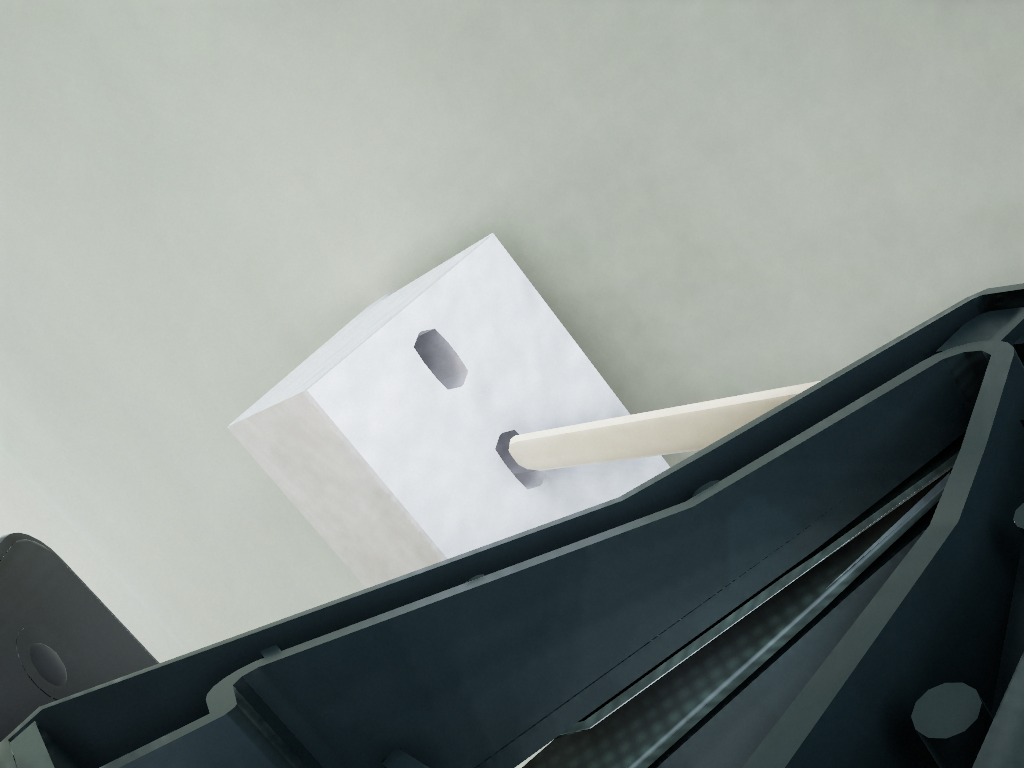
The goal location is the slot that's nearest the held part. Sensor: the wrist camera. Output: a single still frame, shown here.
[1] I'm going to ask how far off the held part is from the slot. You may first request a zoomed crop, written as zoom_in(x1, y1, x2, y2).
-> zoom_in(460, 260, 760, 560)
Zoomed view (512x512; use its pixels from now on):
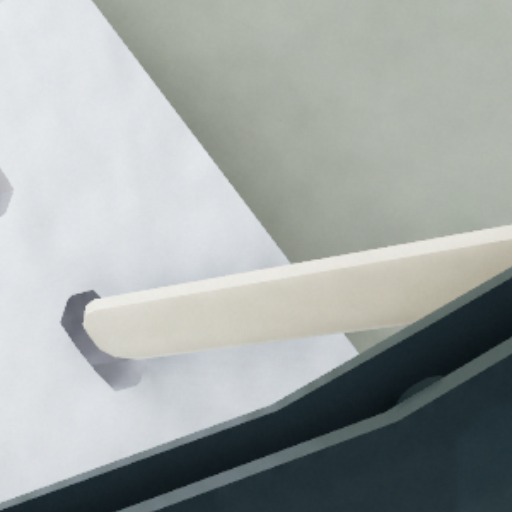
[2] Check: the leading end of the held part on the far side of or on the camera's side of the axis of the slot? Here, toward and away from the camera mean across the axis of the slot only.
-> Camera's side
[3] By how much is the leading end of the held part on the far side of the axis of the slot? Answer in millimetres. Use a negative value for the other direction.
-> -1.9
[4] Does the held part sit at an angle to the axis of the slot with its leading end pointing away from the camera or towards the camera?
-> Towards
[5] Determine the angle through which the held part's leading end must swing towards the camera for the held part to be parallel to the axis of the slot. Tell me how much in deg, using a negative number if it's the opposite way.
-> -11
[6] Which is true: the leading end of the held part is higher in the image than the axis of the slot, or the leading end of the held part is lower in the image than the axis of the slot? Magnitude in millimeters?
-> Higher, 0.7 mm
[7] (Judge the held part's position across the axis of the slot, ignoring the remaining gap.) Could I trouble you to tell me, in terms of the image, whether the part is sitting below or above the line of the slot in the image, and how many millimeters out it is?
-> Above, 0.7 mm
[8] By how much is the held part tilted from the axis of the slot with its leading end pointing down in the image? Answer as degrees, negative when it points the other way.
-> 0
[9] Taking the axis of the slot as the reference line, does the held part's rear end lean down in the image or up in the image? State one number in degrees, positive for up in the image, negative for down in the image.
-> 0
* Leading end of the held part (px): (92, 333)
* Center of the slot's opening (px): (104, 340)
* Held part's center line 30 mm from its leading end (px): (380, 287)
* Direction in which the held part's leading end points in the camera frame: [-0.61, 0.15, 0.77]
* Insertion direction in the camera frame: [-0.45, 0.13, 0.88]
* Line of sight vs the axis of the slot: 28 degrees
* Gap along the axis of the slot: 1.7 mm
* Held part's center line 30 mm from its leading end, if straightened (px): (312, 300)
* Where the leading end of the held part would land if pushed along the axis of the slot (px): (82, 334)
